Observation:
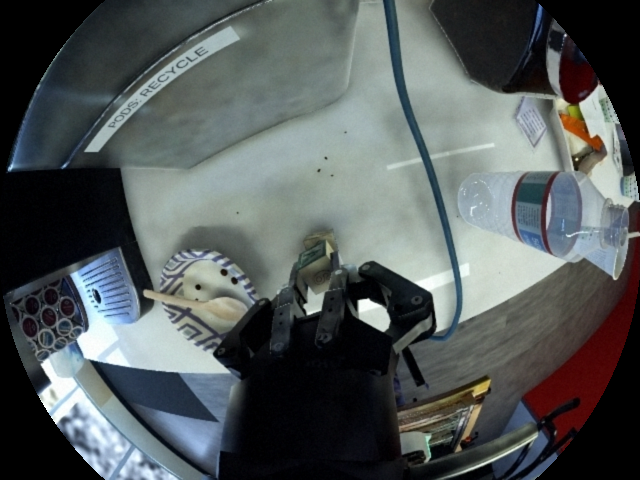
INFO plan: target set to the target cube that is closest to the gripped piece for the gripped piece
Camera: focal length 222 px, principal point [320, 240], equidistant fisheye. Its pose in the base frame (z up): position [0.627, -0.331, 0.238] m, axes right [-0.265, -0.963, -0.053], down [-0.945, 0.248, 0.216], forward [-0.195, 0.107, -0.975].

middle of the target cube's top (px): [322, 251]
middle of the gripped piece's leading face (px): [320, 258]
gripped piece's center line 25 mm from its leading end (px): [320, 273]
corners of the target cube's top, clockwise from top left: [302, 240], [333, 232], [341, 262], [311, 269]
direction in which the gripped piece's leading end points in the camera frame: [0.02, -0.41, 0.91]
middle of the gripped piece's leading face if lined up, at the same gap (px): [321, 253]
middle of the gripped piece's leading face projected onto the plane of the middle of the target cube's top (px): [321, 257]
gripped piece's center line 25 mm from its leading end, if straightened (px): [319, 267]
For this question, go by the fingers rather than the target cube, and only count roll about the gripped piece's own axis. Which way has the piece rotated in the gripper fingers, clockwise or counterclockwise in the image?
Counterclockwise
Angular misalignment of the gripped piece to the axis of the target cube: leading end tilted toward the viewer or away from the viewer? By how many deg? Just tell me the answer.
toward, 11.3°
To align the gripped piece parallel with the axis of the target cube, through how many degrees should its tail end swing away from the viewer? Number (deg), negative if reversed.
-11.3
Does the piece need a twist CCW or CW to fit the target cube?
It needs a 16.2° twist CW.
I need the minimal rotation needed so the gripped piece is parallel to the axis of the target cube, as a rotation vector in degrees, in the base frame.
[2, 12, 0]
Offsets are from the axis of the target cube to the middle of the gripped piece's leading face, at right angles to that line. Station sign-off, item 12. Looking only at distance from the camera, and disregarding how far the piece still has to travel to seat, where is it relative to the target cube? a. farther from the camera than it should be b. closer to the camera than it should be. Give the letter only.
a
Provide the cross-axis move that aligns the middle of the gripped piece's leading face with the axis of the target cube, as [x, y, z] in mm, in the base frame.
[5.2, -2.6, 0.0]
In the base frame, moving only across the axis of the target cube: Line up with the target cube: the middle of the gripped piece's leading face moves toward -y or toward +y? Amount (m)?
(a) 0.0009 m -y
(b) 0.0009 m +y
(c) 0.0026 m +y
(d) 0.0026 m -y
d
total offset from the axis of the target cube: 0.0058 m
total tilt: 11.8°
